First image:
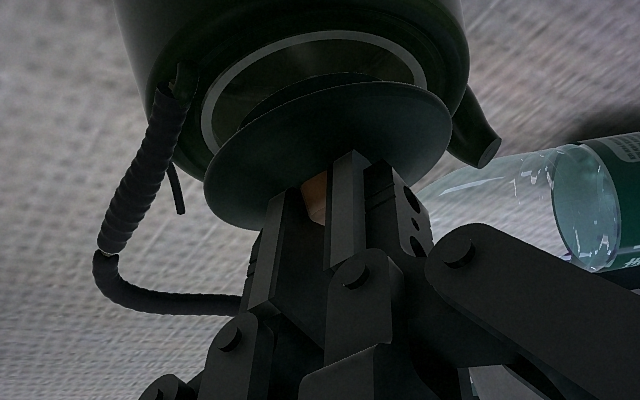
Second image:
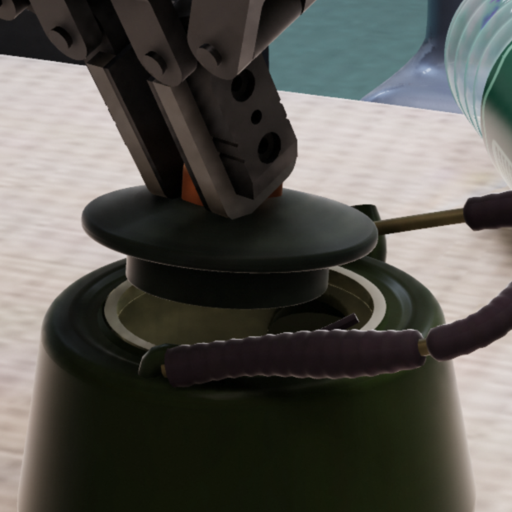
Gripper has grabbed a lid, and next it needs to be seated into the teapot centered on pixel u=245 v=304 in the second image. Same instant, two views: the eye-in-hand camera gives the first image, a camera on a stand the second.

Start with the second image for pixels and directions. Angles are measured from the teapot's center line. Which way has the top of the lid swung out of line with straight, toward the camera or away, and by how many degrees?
Away from the camera, 6°
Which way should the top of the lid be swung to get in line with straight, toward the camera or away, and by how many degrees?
Toward the camera, 6°
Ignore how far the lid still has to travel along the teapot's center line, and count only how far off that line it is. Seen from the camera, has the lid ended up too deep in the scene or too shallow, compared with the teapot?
Too shallow
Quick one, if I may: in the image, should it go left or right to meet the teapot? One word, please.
right
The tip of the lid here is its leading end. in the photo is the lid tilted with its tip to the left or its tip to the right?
left
